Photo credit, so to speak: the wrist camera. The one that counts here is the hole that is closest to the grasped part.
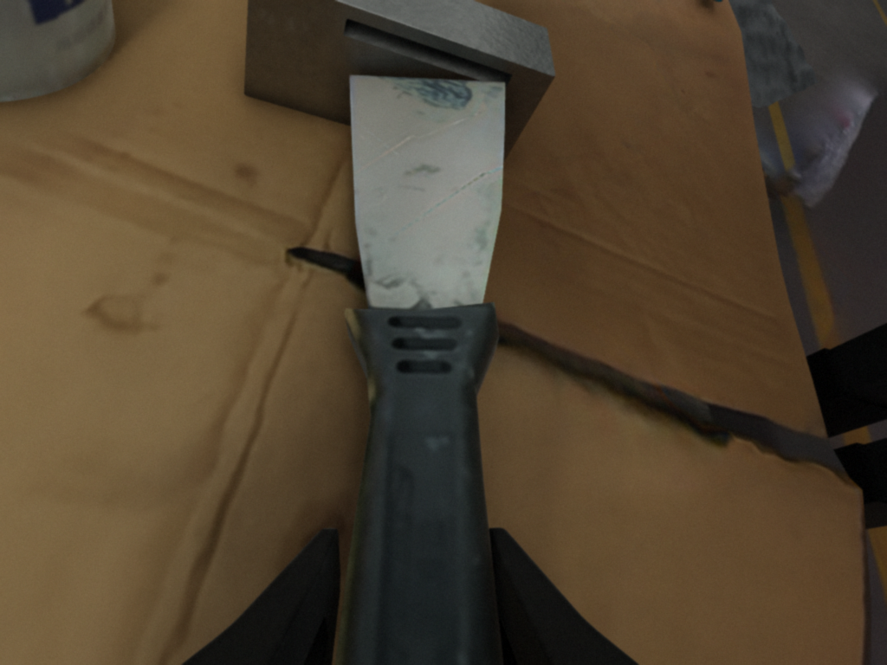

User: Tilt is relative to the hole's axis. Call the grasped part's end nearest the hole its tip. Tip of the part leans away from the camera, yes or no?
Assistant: Yes
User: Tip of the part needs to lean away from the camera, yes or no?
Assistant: No
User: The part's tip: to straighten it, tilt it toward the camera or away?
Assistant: Toward, by 3.8°.
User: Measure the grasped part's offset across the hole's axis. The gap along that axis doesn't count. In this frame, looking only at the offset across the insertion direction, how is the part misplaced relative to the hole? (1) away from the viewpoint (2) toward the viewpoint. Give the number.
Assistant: 1
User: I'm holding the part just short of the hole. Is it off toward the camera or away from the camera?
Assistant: It's off away from the camera.
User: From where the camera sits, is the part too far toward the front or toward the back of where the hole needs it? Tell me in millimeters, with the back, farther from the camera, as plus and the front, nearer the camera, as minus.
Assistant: +6.4 mm
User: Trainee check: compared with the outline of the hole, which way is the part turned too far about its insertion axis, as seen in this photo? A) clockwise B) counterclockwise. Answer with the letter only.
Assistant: B
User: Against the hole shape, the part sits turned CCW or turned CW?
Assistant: CCW
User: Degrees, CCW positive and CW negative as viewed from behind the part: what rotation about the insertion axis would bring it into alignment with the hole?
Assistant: -17.1°
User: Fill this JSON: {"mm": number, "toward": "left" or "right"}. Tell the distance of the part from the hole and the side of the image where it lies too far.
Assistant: {"mm": 1.0, "toward": "left"}
